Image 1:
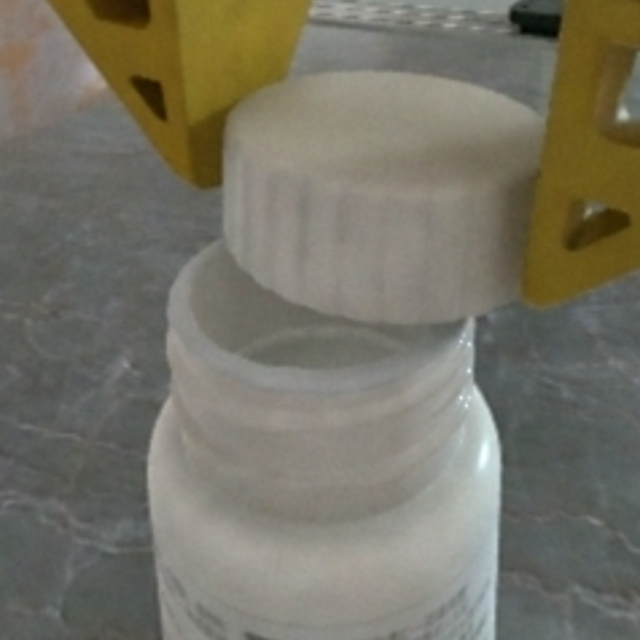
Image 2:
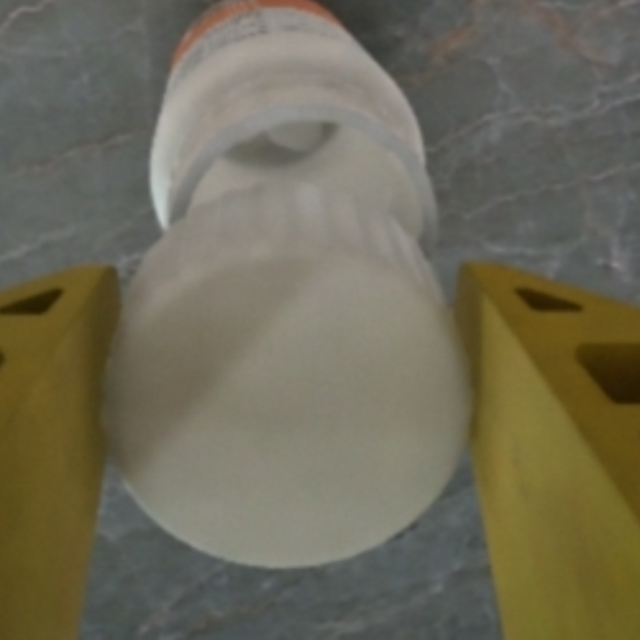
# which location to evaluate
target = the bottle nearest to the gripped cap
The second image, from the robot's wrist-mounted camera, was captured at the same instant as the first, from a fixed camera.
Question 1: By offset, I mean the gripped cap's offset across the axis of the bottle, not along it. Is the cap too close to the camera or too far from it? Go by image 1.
Too far

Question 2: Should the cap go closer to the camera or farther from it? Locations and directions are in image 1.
Closer

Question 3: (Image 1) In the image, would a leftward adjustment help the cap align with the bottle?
Yes

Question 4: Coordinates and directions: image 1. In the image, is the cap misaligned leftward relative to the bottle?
No

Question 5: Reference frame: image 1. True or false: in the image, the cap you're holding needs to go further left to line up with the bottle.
True

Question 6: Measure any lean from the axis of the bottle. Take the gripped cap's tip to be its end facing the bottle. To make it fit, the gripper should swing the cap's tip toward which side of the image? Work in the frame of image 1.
Right

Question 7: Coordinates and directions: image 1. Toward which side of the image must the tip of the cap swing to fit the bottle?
Right

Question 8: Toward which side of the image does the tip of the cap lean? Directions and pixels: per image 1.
Left
